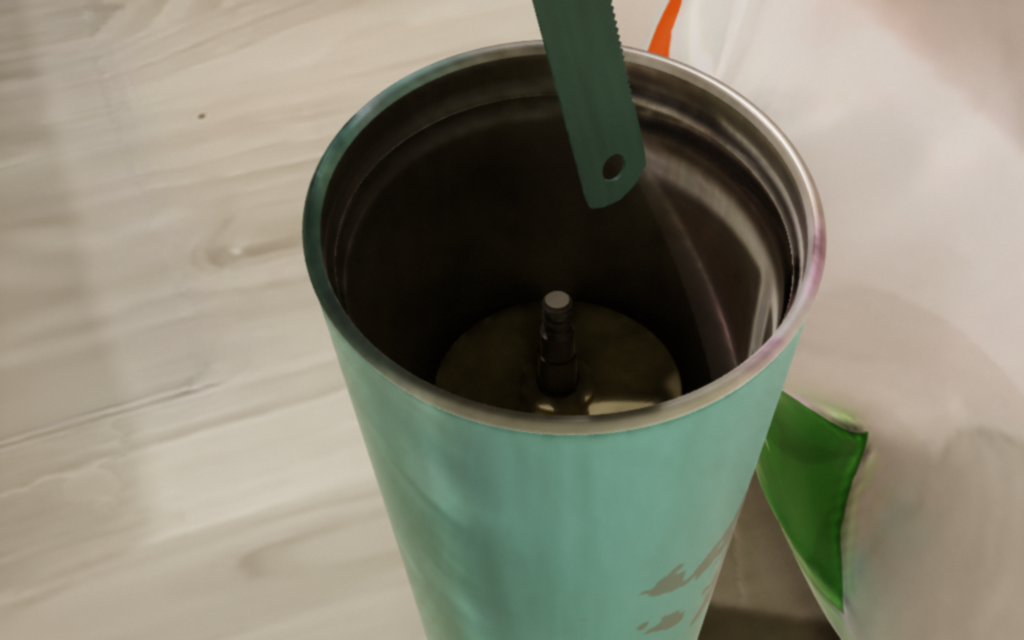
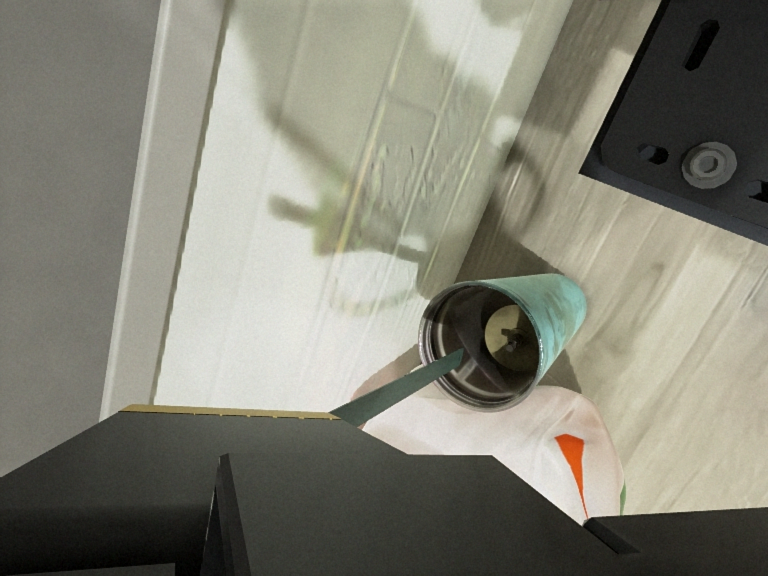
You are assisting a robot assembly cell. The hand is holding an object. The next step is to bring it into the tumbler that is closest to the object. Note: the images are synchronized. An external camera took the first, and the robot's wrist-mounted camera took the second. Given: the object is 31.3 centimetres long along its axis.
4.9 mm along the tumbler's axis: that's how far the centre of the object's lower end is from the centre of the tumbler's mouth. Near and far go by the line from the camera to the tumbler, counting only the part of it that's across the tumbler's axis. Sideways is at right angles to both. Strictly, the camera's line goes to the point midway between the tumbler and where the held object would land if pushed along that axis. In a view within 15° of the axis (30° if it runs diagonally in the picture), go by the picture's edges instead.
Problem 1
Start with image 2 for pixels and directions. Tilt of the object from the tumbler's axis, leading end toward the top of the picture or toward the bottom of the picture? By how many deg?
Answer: 0.4° down

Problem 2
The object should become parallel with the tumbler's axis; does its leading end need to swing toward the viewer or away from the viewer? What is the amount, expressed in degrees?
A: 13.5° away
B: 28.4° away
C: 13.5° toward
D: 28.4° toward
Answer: C

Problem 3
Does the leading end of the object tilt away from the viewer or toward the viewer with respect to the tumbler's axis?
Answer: Away

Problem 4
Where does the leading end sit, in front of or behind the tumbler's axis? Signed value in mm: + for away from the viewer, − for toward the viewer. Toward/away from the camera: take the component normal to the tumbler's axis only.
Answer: +9.3

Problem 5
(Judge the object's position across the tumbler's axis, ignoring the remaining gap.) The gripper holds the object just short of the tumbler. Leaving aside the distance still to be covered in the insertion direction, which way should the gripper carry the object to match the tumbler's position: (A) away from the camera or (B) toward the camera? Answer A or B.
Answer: B
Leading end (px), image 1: (616, 200)
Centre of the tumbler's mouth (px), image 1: (563, 209)
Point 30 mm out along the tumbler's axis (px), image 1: (570, 82)
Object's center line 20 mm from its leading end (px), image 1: (595, 114)
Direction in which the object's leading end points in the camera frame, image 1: [0.23, 0.64, 0.74]
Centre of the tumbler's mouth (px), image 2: (475, 347)
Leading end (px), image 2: (462, 354)
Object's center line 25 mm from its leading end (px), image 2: (452, 359)
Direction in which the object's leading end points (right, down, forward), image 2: [0.39, 0.00, 0.92]
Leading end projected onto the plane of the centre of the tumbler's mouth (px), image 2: (465, 353)
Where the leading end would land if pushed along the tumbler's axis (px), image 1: (614, 219)

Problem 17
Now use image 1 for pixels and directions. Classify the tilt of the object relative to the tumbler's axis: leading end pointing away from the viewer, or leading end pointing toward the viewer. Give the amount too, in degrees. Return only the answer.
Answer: 1.5° toward
